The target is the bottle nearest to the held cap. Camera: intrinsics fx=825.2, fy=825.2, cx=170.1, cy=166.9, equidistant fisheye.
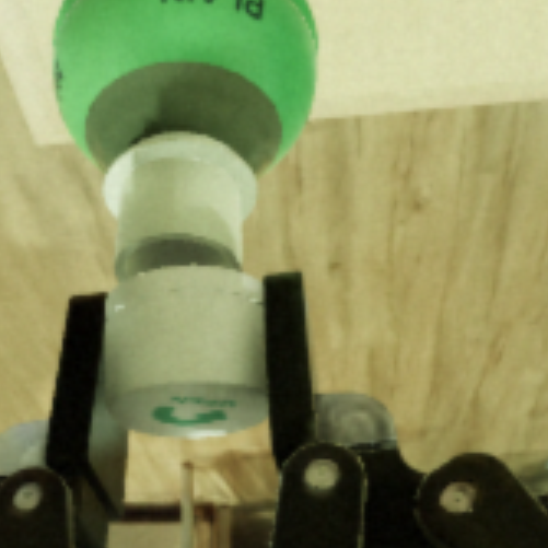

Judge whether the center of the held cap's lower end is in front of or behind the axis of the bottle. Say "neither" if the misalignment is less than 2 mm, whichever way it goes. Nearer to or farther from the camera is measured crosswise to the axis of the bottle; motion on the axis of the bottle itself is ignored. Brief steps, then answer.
Leading end at (189, 306), bottle at (177, 272)
Gap along the axis ≈ 11.2 mm
Pushed straight on, it lands at (190, 256)
Its miss has a component of 16.2 px toward the viewer
Scale that way ≈ 3.01 px/mm
Offset = 16.2 / 3.01 = 5.4 mm
Answer: In front
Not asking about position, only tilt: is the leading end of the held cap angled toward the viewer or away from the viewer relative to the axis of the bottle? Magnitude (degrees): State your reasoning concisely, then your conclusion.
If it were straight, the held cap would be seen about 57° from end-on
It's seen about 63° from end-on
Its rear end leans 63 - 57 = 6° away from the viewer, so its leading end points toward the viewer
Answer: Toward, 6°
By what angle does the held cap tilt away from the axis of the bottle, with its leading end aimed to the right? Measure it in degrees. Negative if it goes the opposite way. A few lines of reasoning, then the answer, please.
Leading end at (189, 306)
20 mm back along its center line: (192, 409)
If it were straight, that would be at (186, 404)
The difference has a component of 5.6 px to the right
At about 5.89 px/mm, that's 5.6 / 5.89 = 1.0 mm
Its rear end leans asin(1.0 / 20) = 3° that way, so its leading end points to the left
Answer: -3
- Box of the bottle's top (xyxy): [113, 233, 242, 307]
